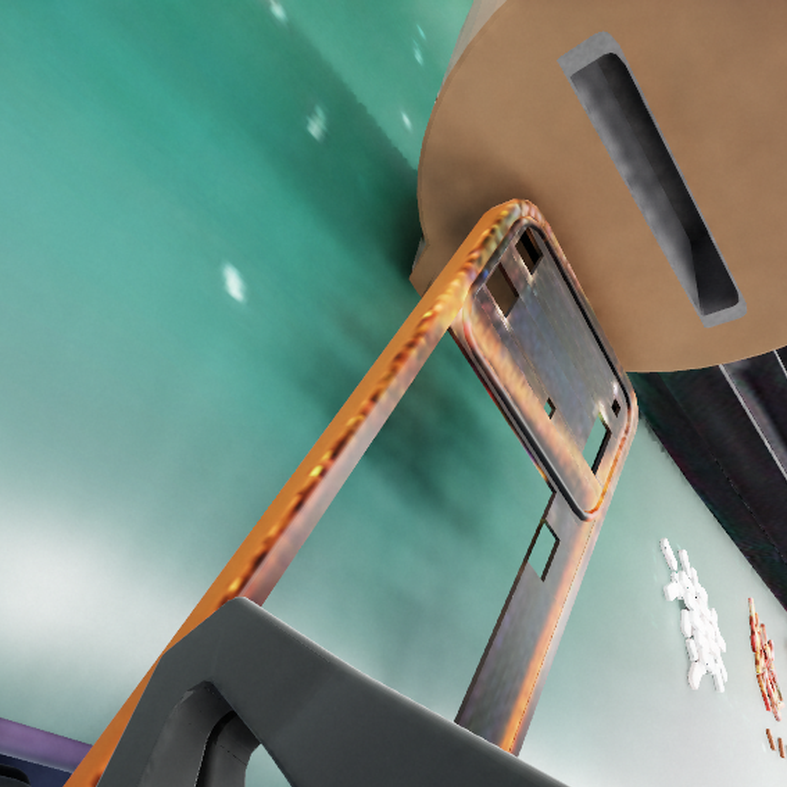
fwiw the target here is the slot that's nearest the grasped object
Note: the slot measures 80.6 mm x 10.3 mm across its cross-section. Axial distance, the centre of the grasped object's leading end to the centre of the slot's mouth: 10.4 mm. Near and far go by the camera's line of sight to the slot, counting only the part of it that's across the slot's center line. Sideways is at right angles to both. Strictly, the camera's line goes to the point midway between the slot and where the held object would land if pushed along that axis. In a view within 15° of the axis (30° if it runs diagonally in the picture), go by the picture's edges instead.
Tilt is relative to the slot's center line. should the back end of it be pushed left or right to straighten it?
right
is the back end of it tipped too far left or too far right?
left
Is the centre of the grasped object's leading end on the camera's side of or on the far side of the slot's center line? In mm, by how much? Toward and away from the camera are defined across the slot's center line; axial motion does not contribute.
Far side, 23.2 mm
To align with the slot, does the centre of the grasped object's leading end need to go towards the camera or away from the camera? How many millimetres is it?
Towards, 23.2 mm
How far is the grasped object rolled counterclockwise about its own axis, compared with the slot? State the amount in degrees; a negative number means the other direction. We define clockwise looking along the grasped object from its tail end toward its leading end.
-1.1
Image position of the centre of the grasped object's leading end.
(578, 307)
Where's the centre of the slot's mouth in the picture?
(665, 201)
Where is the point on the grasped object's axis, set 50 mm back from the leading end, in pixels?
(513, 435)
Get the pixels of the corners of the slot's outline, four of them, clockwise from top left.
(569, 76), (616, 46), (743, 303), (701, 316)
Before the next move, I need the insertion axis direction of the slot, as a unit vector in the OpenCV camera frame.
[0.27, -0.75, 0.60]
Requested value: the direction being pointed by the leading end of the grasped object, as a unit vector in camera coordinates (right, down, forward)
[0.52, -0.68, 0.52]
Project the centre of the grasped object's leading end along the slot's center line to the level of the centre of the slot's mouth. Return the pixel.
(579, 284)
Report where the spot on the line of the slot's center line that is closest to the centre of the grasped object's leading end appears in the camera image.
(667, 225)
